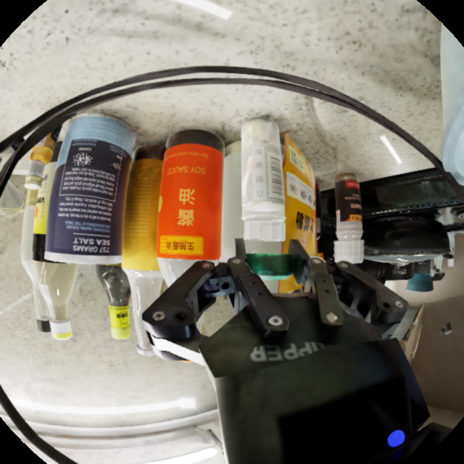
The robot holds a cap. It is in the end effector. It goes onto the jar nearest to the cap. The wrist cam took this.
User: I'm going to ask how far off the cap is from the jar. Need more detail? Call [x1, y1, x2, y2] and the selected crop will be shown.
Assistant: [220, 220, 320, 320]
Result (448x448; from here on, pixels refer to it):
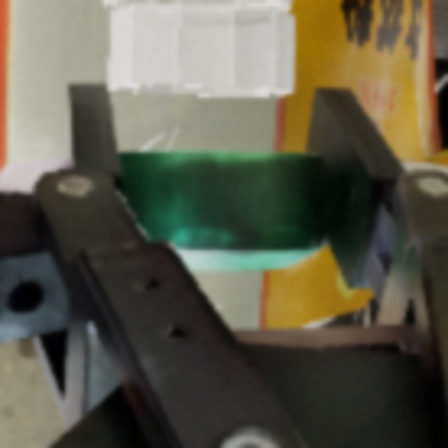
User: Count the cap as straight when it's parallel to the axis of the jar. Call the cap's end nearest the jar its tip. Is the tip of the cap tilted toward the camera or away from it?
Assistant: away
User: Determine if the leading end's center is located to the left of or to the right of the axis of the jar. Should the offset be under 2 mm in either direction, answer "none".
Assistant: Right
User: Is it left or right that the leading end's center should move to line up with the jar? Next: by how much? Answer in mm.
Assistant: 3 mm left
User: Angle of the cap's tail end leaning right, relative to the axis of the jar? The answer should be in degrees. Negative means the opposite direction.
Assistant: 0
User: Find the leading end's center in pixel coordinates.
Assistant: (212, 155)
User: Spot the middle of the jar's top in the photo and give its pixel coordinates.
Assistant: (199, 92)
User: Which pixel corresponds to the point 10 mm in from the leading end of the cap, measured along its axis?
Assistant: (211, 210)
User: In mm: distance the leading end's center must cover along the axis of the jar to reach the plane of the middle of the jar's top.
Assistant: 12 mm
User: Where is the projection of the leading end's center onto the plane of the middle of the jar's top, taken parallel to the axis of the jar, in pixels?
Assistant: (213, 89)
